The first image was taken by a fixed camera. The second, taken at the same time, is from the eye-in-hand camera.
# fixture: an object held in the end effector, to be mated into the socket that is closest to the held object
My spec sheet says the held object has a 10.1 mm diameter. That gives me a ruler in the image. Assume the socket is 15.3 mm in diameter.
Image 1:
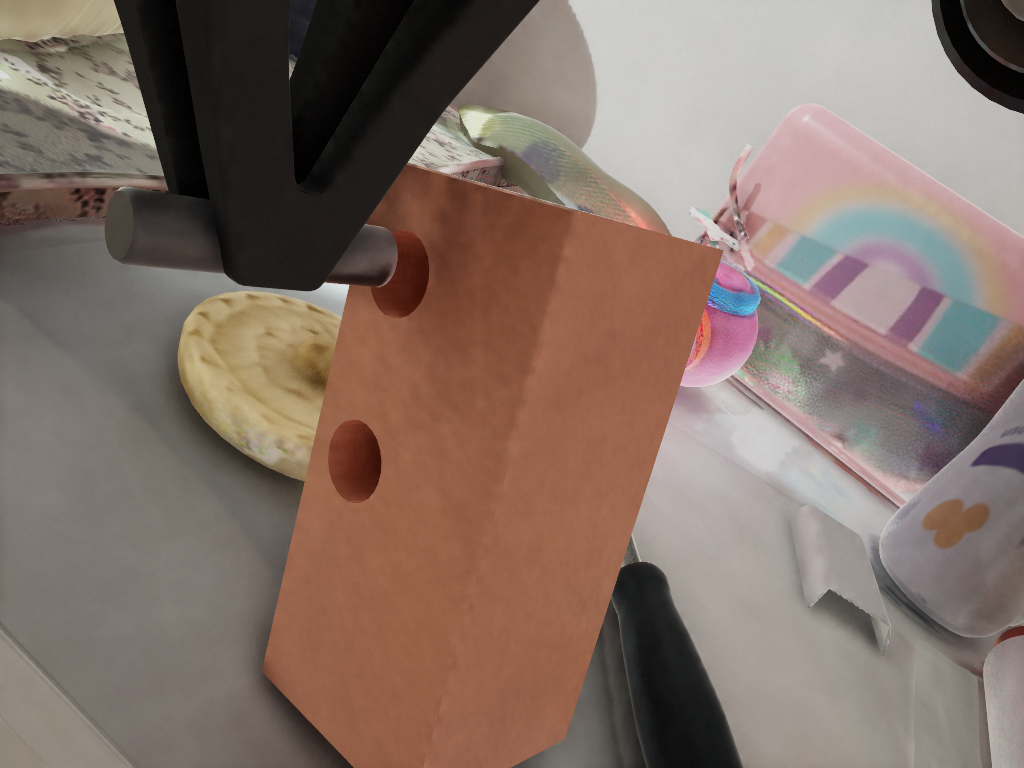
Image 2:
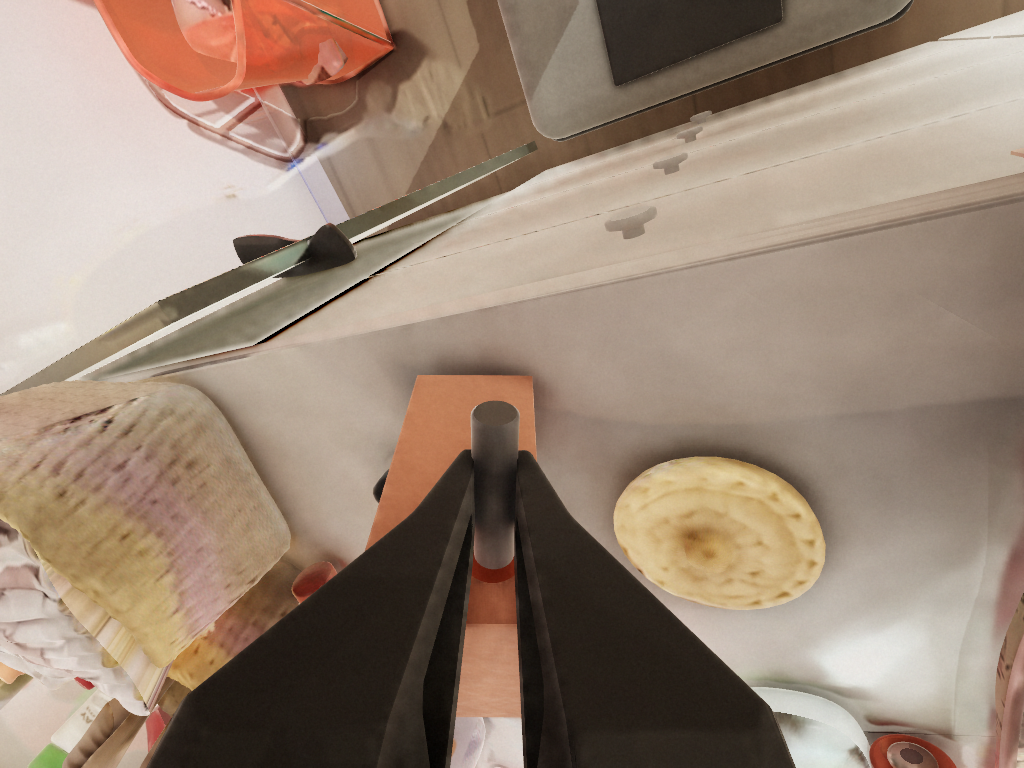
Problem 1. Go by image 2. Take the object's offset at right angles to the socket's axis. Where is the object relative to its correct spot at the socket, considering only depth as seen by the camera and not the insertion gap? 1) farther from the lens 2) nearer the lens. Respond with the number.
2
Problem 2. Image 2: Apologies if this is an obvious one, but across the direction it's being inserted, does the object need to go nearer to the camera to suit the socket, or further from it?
further
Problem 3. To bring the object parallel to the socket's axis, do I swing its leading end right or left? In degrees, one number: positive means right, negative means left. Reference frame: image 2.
1
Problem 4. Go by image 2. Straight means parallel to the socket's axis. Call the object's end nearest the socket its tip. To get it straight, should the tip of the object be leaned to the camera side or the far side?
Lean it 2° to the far side.
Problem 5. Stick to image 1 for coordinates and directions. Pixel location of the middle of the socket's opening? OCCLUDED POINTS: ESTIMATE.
[398, 274]
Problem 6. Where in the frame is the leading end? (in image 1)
[385, 257]
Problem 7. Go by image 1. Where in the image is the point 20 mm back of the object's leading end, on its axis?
[282, 245]
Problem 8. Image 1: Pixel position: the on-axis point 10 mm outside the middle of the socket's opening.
[352, 268]
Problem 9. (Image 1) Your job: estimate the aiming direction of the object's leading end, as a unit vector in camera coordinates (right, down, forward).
[0.67, -0.02, 0.74]
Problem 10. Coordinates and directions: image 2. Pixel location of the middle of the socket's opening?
[493, 557]
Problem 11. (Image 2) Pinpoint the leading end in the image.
[494, 556]
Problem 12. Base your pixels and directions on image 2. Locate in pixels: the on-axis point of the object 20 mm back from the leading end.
[494, 498]
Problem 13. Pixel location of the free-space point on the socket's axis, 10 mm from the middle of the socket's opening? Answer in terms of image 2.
[492, 531]
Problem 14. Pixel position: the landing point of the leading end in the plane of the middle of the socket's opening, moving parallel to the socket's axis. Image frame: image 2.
[494, 565]
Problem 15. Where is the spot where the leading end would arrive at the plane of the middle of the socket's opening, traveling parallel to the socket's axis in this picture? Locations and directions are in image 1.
[400, 260]
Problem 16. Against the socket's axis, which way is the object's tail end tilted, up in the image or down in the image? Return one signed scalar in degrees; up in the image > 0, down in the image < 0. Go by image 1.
-1
